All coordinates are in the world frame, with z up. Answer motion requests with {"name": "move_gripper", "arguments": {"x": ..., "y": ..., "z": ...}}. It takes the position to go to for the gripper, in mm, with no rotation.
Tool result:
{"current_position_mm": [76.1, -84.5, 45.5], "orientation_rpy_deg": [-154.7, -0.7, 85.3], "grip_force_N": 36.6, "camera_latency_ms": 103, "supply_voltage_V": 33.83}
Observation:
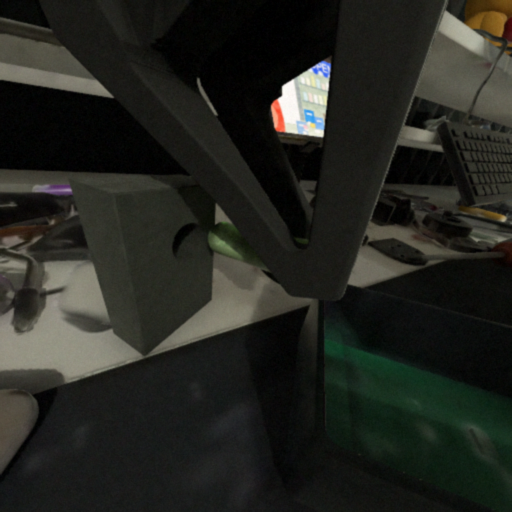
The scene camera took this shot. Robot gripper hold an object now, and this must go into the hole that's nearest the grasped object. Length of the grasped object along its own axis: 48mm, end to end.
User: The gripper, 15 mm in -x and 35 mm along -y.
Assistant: {"name": "move_gripper", "arguments": {"x": 61.1, "y": -119.5, "z": 45.5}}
